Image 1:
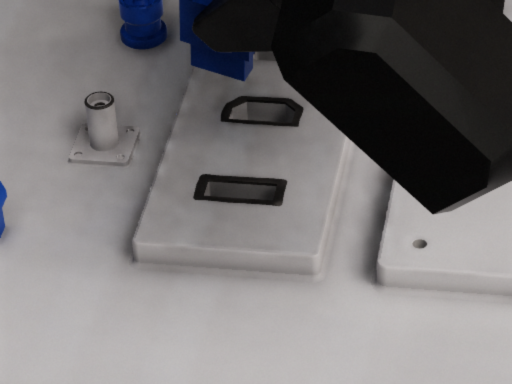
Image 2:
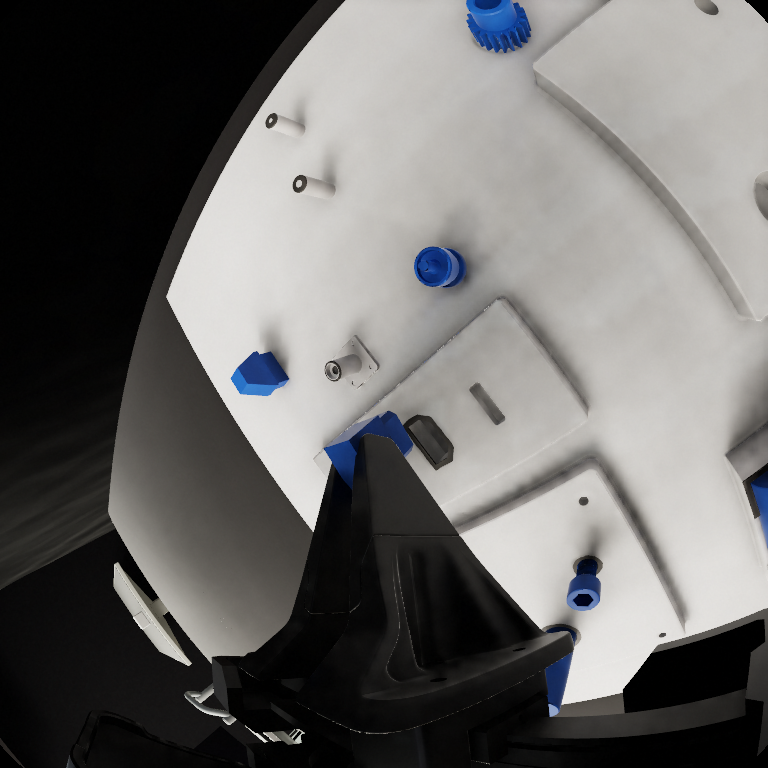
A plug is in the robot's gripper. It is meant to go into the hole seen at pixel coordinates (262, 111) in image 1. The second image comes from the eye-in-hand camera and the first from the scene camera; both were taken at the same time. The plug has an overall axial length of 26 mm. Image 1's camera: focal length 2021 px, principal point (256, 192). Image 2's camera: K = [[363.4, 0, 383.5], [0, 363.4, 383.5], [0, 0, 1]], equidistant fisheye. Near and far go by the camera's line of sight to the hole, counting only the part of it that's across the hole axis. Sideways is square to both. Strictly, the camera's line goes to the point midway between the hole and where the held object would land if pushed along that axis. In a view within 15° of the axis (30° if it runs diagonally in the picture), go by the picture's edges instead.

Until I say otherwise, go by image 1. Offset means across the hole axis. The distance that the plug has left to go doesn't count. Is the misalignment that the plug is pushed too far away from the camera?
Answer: Yes
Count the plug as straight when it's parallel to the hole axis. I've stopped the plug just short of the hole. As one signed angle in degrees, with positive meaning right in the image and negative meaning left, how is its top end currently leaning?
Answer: 3°
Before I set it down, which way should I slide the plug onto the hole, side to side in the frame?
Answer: Right
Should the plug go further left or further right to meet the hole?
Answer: right
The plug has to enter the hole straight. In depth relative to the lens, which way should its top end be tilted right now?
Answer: Away from the lens
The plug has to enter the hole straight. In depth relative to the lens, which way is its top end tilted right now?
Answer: Toward the lens
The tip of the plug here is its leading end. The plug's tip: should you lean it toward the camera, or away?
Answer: toward
